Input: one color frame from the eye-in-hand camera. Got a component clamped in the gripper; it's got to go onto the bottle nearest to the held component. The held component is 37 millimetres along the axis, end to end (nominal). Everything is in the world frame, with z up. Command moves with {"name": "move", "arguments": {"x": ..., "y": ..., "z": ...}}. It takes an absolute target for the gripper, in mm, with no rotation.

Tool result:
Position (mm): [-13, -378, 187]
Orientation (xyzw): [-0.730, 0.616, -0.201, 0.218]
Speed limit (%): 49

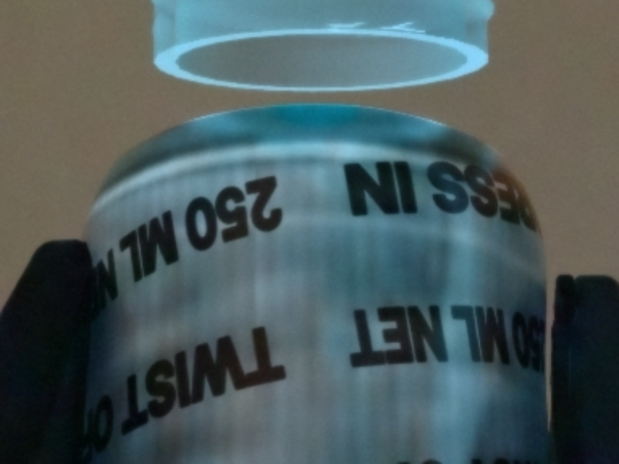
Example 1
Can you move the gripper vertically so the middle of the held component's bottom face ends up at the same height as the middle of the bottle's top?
{"name": "move", "arguments": {"x": -13, "y": -378, "z": 179}}
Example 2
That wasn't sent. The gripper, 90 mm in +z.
{"name": "move", "arguments": {"x": -13, "y": -378, "z": 277}}
